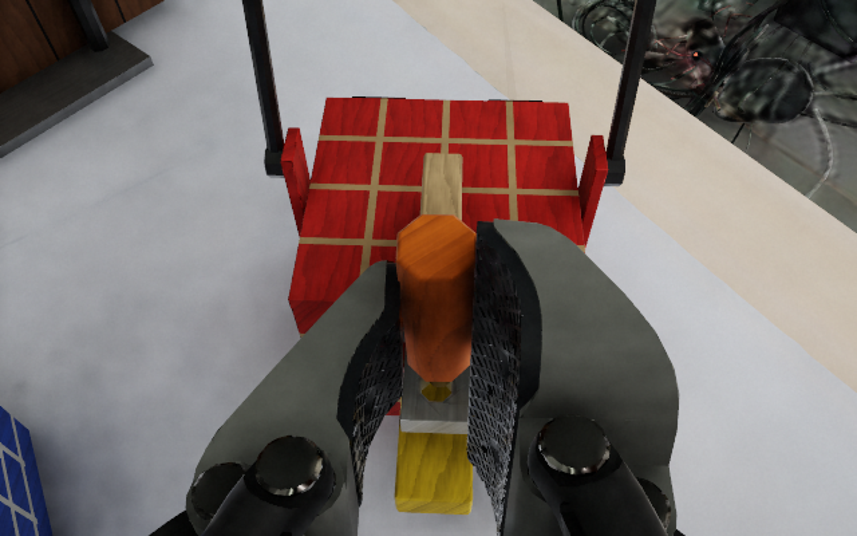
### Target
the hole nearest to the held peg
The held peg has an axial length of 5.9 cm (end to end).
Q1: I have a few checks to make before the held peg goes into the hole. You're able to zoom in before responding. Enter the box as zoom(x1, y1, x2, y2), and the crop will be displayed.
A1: zoom(380, 270, 520, 410)
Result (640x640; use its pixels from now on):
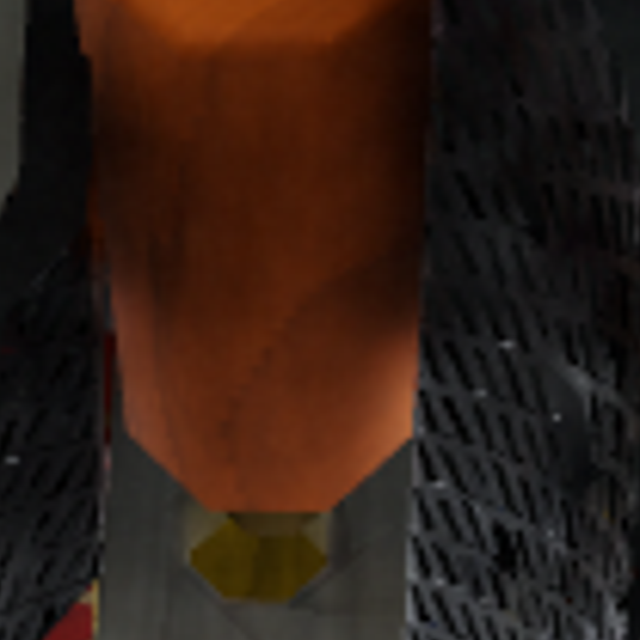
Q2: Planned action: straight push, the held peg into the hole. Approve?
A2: No. Swing the held peg's back end 5° farther from the camera, pivoting on its lower end. Shift the held peg 0.7 mm left. Then slide it straight in.
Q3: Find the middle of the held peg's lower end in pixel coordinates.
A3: (273, 506)
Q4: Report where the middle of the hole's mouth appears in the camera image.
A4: (258, 528)
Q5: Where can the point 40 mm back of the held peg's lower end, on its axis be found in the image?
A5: (264, 139)
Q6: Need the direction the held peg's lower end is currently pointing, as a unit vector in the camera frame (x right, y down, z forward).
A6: [0.02, 0.51, 0.86]
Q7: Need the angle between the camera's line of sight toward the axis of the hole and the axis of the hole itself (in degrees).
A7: 26°
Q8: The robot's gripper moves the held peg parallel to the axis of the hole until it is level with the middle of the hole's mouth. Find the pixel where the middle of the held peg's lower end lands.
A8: (273, 527)
